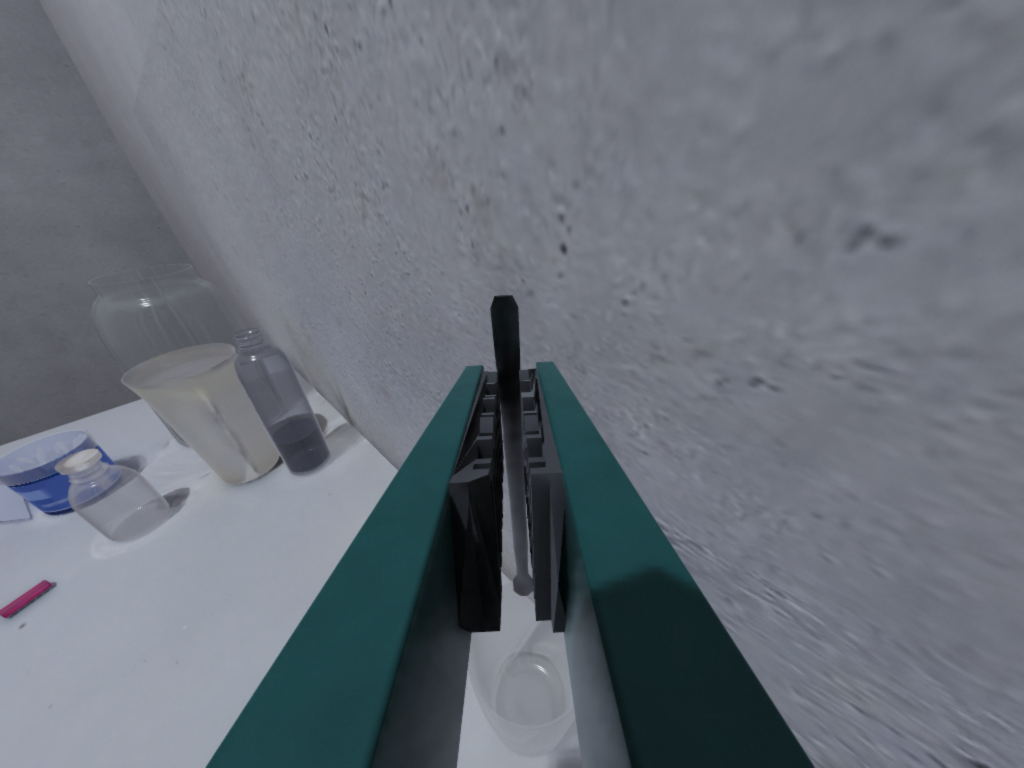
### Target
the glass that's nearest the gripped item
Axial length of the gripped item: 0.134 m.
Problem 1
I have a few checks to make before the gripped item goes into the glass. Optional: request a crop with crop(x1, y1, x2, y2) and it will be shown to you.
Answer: crop(380, 408, 740, 768)
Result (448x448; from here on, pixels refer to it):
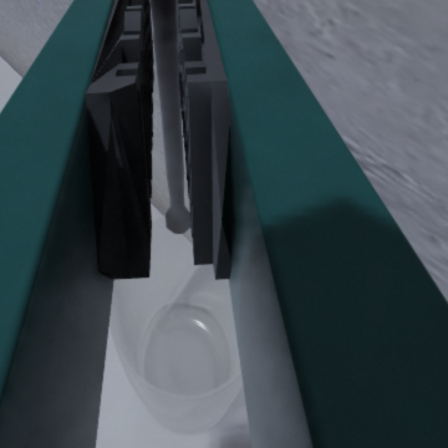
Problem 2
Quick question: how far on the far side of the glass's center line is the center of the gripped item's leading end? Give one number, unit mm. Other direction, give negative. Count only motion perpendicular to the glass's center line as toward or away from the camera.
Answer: -5.5
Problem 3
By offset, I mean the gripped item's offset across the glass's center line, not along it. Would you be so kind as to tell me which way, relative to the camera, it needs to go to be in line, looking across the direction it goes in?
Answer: Away from the camera
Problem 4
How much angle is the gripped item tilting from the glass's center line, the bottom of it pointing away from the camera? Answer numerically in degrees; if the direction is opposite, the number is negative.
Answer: 1.8
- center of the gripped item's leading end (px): (179, 232)
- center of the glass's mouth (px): (184, 291)
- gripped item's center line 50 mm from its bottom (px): (173, 150)
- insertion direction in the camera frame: [0.05, 0.84, 0.54]
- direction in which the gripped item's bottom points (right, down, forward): [0.05, 0.82, 0.57]
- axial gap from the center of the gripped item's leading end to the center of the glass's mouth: 64.4 mm
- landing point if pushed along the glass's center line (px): (183, 306)
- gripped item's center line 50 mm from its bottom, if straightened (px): (174, 145)
